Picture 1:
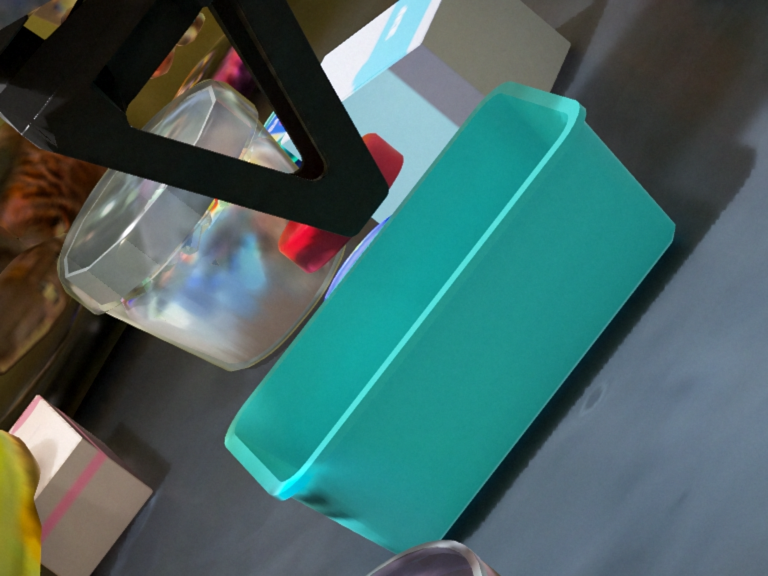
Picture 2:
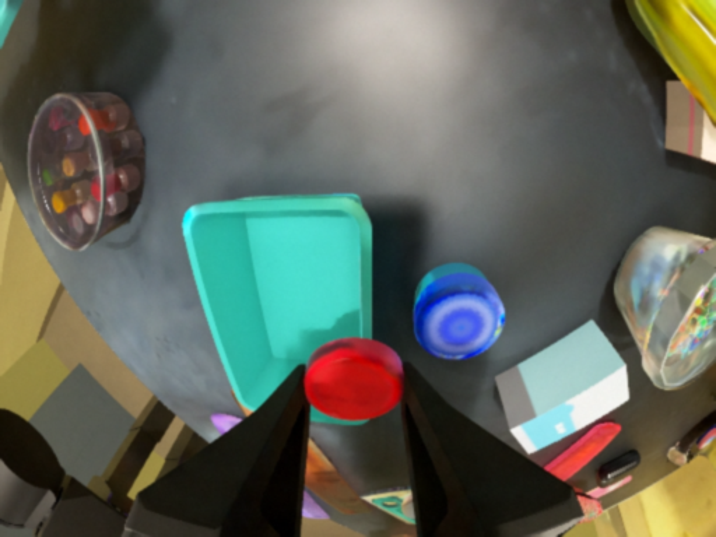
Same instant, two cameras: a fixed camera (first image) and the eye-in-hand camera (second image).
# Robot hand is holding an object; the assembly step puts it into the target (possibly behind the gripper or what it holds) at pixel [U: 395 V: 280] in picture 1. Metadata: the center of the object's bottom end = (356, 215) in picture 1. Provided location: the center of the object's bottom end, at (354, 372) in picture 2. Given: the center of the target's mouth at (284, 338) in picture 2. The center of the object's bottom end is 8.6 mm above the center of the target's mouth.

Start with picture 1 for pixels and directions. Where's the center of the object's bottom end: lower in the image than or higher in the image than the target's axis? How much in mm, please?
6.0 mm higher
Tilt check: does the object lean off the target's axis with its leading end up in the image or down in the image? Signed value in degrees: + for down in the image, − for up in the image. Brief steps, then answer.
Leading end at (356, 215)
10 mm back along its center line: (323, 188)
If it were straight, that would be at (324, 189)
The difference has a component of 0.5 px up in the image
At about 4.3 px/mm, that's 0.5 / 4.3 = 0.1 mm
Its back end leans asin(0.1 / 10) = 1° that way, so its leading end points down in the image
So: 1
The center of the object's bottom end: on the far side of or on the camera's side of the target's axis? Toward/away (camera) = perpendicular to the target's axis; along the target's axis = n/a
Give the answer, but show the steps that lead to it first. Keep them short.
Picture 1: leading end at (356, 215), target at (395, 280)
Picture 2: leading end at (354, 372), target at (284, 338)
Let g be the gap along the axis, d the offset away from picture 1's camera, and s the offset downward in picture 1
s ≈ -6.0 mm
In picture 1 it looks 16.6 mm out along the axis: 0.96 g + 0.29 d = 16.6
In picture 2 it looks 28.3 mm across the axis (right is positive): 0.9 d - 0.44 s = 28.3
Solving: g = 8.7 mm, d = 28.5 mm
So: Far side
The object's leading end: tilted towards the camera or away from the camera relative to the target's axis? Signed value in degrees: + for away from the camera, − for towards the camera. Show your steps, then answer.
If it were straight, the object would be seen about 74° from end-on
It's seen about 82° from end-on
Its back end leans 82 - 74 = 8° away from the camera, so its leading end points towards the camera
So: -8
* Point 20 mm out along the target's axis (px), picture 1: (328, 226)
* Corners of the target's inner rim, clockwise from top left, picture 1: (494, 90), (576, 116), (286, 489), (230, 430)
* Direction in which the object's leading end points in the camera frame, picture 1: [0.76, 0.62, 0.17]
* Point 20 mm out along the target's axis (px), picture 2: (267, 374)
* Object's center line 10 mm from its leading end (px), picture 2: (354, 393)
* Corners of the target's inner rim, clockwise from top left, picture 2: (187, 214), (359, 209), (363, 422), (245, 406)
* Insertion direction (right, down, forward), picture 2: [0.11, -0.44, 0.89]
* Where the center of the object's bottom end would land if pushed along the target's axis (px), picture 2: (356, 357)
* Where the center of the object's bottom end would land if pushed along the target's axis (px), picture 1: (384, 237)
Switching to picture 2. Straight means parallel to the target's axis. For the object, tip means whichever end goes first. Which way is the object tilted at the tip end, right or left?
Left
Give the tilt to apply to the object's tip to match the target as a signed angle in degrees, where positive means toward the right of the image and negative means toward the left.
+7°
